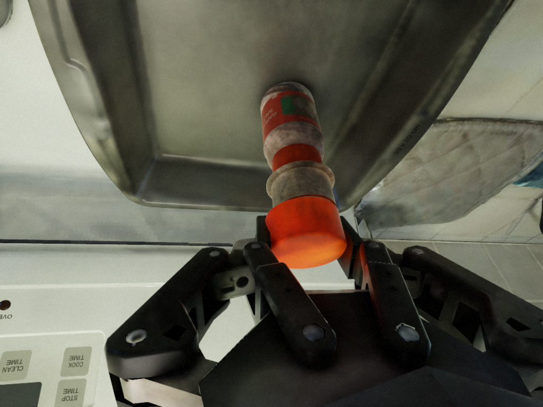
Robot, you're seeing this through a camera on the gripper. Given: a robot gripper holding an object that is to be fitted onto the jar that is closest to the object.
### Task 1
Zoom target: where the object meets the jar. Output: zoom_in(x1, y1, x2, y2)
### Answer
zoom_in(230, 150, 360, 280)
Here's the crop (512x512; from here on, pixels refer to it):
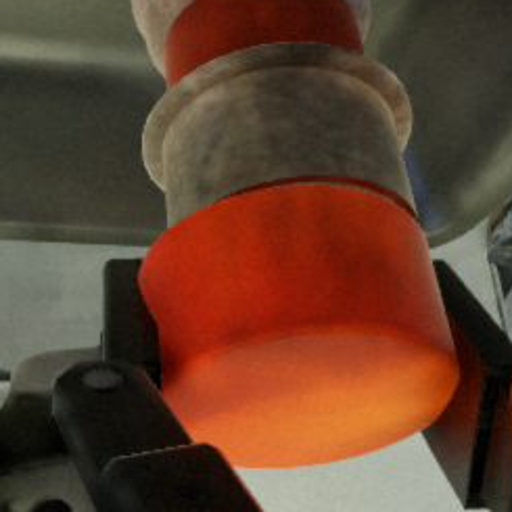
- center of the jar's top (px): (295, 252)
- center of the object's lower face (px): (281, 272)
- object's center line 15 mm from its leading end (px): (295, 360)
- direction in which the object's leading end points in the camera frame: [-0.07, -0.80, 0.59]
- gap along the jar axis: 4.6 mm
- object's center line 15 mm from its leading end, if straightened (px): (296, 360)
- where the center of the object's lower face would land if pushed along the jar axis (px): (277, 246)
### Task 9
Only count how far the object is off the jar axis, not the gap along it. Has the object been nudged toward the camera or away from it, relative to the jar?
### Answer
Toward it
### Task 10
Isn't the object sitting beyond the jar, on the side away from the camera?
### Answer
No
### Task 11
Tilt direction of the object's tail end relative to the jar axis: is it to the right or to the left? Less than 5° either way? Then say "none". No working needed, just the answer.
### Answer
none
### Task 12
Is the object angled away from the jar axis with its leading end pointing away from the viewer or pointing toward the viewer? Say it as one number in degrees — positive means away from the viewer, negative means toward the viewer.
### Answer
0
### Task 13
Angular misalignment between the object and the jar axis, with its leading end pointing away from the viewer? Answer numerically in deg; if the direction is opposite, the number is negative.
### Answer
0
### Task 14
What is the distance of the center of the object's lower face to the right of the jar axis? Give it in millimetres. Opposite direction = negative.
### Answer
-2.6
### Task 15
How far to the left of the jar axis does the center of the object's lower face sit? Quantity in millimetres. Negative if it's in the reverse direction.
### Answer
2.6
